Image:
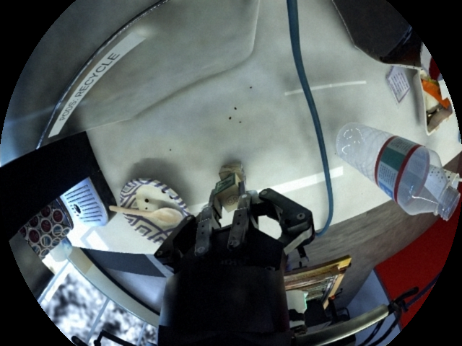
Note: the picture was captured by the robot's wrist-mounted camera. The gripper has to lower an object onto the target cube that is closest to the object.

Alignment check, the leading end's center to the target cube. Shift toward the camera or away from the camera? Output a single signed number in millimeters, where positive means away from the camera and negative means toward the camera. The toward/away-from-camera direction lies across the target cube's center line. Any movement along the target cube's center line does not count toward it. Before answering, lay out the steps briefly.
Leading end at [231, 186], target cube at [232, 180]
Gap along the axis ≈ 5.4 mm
Pushed straight on, it lands at [231, 184]
Its miss has a component of 3.9 px away from the camera
Scale that way ≈ 0.66 px/mm
Offset = 3.9 / 0.66 = 5.9 mm
Answer: -5.9
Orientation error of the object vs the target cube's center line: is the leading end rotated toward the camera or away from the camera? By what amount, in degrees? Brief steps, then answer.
If it were straight, the object would be seen about 29° from end-on
It's seen about 29° from end-on
Its rear end leans 29 - 29 = 0°
Answer: 0°
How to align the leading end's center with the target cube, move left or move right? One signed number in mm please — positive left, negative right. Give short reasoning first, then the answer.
Leading end at [231, 186], target cube at [232, 180]
Gap along the axis ≈ 5.4 mm
Pushed straight on, it lands at [231, 184]
Its miss has a component of 0.2 px left
Scale that way ≈ 0.75 px/mm
Offset = 0.2 / 0.75 = 0.3 mm
Answer: -0.3
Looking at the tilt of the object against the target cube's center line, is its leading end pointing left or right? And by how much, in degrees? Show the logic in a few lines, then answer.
Leading end at [231, 186]
20 mm back along its center line: [231, 194]
If it were straight, that would be at [230, 194]
The difference has a component of 1.0 px right
At about 0.83 px/mm, that's 1.0 / 0.83 = 1.2 mm
Its rear end leans asin(1.2 / 20) = 3° that way, so its leading end points left
Answer: left, 3°
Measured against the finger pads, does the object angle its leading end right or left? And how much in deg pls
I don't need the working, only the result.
0°
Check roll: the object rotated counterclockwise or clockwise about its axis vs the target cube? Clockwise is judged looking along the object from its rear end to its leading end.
counterclockwise
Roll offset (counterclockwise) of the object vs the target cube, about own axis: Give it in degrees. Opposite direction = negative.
16
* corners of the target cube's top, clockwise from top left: [218, 173], [240, 167], [246, 188], [225, 192]
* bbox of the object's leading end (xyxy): [215, 172, 247, 199]
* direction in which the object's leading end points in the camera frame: [0.02, -0.41, 0.91]
